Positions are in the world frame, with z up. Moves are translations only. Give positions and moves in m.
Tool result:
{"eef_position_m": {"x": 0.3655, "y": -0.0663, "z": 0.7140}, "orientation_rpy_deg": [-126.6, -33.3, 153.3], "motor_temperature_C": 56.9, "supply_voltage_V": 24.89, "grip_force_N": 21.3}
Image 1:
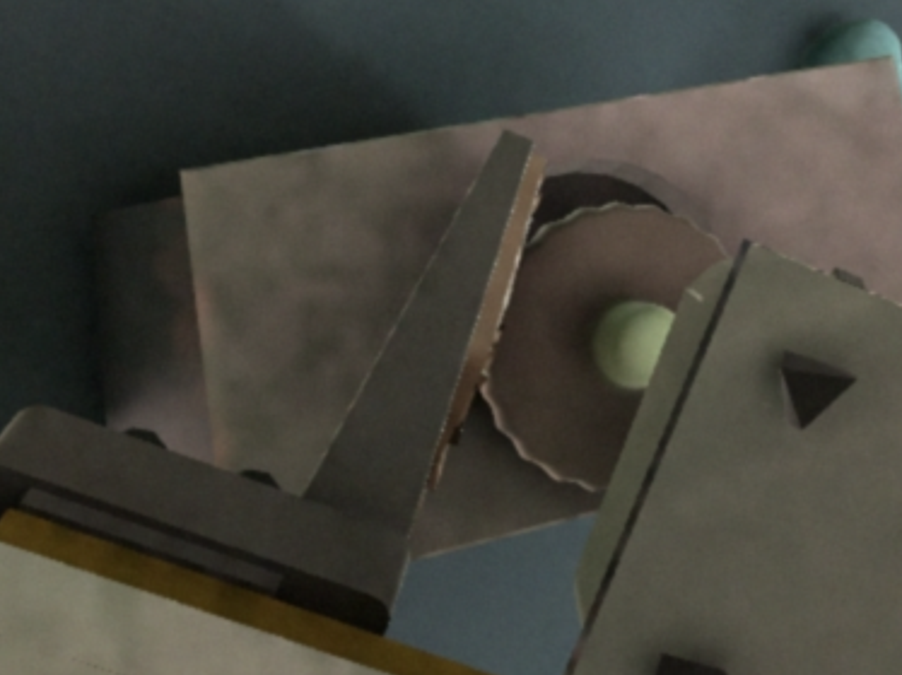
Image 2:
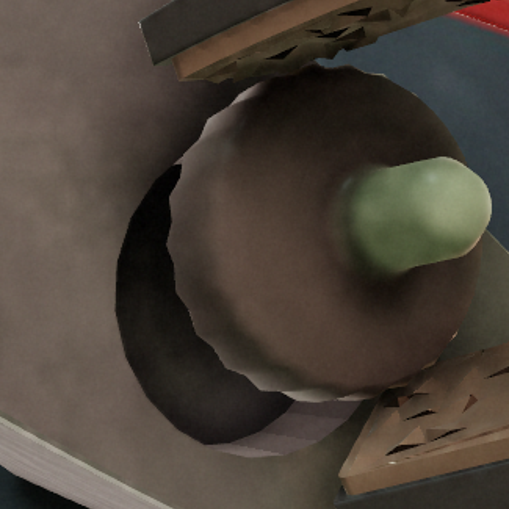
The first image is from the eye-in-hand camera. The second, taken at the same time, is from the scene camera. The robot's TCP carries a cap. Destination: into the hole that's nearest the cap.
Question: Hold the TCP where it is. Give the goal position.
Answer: {"x": 0.3655, "y": -0.0663, "z": 0.7140}
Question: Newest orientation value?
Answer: [-126.6, -33.3, 153.3]
